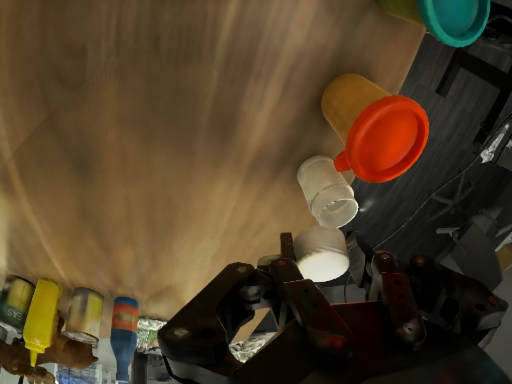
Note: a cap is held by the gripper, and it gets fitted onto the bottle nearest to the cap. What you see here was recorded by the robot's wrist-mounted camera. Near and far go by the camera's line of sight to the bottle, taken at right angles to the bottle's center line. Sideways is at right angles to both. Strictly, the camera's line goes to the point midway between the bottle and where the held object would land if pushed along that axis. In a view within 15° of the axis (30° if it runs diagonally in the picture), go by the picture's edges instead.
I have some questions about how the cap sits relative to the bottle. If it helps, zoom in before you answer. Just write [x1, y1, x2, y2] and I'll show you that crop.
[250, 150, 430, 330]
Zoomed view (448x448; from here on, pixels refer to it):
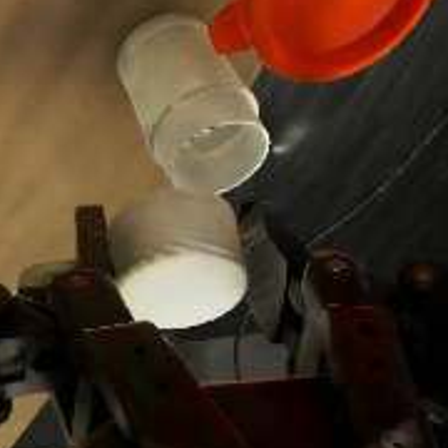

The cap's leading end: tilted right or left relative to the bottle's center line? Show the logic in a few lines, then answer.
Leading end at (171, 230)
20 mm back along its center line: (181, 297)
If it were straight, that would be at (196, 297)
The difference has a component of 13.1 px left
At about 4.27 px/mm, that's 13.1 / 4.27 = 3.1 mm
Its back end leans asin(3.1 / 20) = 9° that way, so its leading end points right
=> right

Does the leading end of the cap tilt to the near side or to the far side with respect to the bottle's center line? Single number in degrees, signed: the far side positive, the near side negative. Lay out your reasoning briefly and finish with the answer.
Leading end at (171, 230)
20 mm back along its center line: (181, 297)
If it were straight, that would be at (196, 297)
The difference has a component of 4.3 px to the near side
At about 1.86 px/mm, that's 4.3 / 1.86 = 2.3 mm
Its back end leans asin(2.3 / 20) = 7° that way, so its leading end points to the far side
=> 7
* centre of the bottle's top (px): (220, 161)
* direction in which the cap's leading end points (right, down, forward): [0.03, -0.65, 0.76]
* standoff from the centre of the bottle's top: 15.5 mm
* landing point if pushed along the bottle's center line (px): (153, 184)
